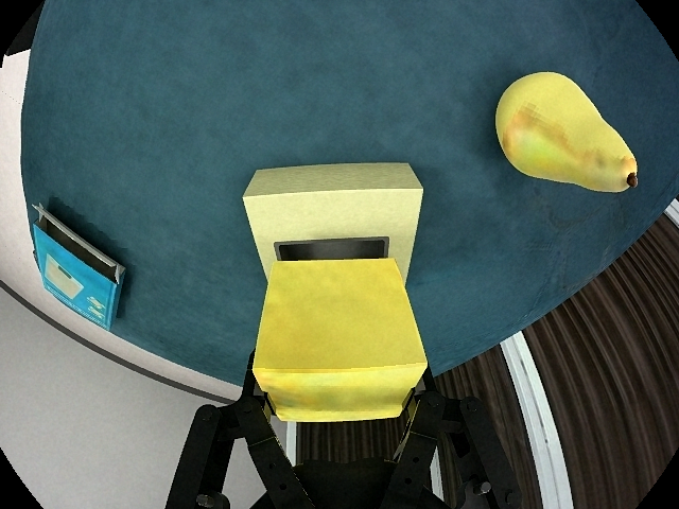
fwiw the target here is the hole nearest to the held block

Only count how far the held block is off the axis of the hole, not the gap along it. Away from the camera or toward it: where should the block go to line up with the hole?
Away from it

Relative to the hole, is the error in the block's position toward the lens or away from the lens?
Toward the lens

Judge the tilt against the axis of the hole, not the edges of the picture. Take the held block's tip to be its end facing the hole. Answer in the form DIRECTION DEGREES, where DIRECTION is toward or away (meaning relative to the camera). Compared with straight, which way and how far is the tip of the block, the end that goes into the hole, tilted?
away 4

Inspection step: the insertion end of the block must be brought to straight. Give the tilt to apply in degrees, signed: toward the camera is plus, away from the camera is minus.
4°

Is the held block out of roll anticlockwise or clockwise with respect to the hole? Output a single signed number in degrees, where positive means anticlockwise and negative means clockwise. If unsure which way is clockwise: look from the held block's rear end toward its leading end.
-2

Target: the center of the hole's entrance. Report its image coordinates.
(334, 278)

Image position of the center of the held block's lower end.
(335, 299)

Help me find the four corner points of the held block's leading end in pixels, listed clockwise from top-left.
(273, 259), (396, 256), (382, 328), (288, 330)

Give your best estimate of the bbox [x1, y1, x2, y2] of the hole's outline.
[277, 239, 385, 307]

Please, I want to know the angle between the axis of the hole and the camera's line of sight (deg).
48°

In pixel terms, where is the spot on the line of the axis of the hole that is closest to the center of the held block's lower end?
(334, 309)

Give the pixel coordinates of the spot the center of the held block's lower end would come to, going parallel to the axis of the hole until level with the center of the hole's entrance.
(334, 267)
